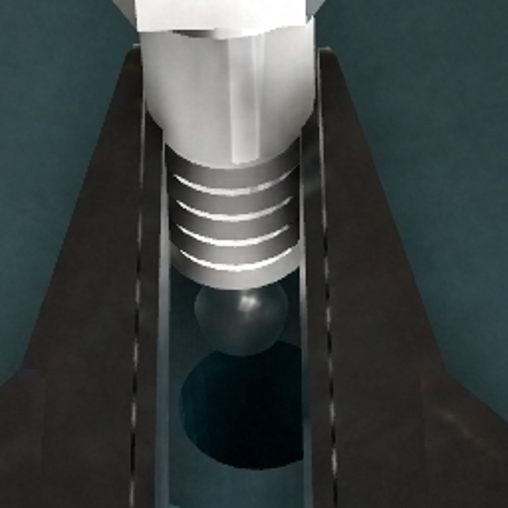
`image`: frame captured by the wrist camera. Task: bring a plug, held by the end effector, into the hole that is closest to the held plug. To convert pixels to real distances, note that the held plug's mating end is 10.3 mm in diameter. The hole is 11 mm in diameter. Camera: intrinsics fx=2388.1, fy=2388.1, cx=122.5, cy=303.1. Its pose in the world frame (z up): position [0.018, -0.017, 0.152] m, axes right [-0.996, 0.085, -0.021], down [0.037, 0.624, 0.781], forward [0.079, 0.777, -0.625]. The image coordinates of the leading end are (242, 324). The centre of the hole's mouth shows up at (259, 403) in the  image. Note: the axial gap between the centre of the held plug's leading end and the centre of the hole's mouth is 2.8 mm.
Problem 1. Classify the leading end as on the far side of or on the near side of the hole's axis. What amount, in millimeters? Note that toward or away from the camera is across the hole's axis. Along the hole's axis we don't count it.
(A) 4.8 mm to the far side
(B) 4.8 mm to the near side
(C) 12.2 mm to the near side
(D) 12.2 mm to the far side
A
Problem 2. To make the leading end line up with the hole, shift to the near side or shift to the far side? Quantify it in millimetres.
4.8 mm to the near side
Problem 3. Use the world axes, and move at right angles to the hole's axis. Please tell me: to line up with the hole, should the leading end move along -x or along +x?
-x
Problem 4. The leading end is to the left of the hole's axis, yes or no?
yes
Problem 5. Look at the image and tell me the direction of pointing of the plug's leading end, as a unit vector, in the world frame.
[0.01, 1.00, 0.01]
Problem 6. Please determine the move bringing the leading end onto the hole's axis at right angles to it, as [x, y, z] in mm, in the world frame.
[-1.0, 0.0, 4.7]
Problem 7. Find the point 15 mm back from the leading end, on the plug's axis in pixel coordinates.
(234, 177)
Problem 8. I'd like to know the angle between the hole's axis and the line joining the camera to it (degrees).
36
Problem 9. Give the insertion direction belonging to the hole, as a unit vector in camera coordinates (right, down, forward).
[0.09, 0.62, 0.78]
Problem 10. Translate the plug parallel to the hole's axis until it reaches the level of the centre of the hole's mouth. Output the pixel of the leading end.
(244, 348)
